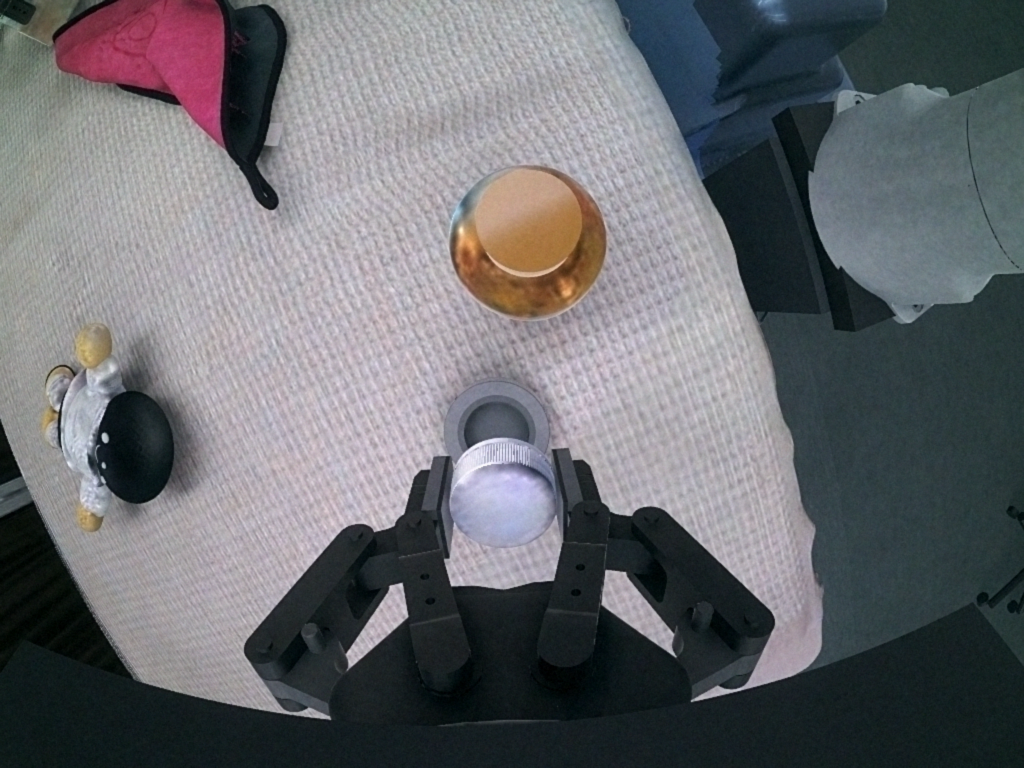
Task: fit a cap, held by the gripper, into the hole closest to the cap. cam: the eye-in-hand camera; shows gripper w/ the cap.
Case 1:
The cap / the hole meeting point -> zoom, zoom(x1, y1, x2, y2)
zoom(370, 270, 620, 520)
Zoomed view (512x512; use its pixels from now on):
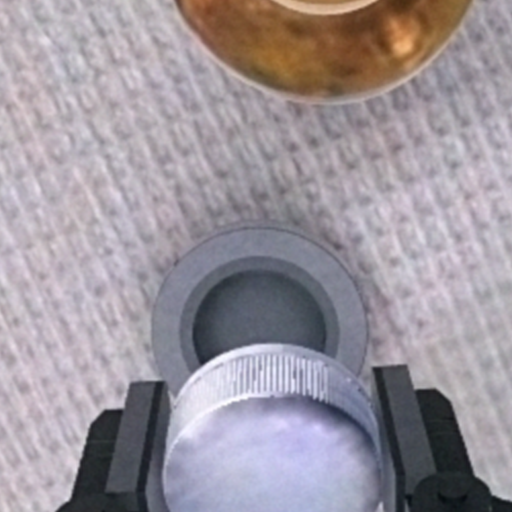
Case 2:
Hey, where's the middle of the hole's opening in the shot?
[259, 335]
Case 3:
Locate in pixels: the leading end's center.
[273, 434]
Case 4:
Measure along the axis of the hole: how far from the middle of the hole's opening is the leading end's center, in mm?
Hard to tell from nearly end-on: roughly 117 to 150 mm. A look from the side would settle it.
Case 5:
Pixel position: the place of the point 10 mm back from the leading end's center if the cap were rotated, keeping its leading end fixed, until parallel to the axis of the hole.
[272, 453]
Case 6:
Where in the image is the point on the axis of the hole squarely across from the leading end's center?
[242, 494]
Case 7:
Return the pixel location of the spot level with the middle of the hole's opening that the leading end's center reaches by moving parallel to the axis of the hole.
[278, 295]
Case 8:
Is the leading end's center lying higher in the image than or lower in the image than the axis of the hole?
Higher
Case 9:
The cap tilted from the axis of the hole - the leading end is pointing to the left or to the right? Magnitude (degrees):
0 deg
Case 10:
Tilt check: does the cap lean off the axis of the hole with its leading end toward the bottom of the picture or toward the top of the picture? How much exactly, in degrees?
13 deg up
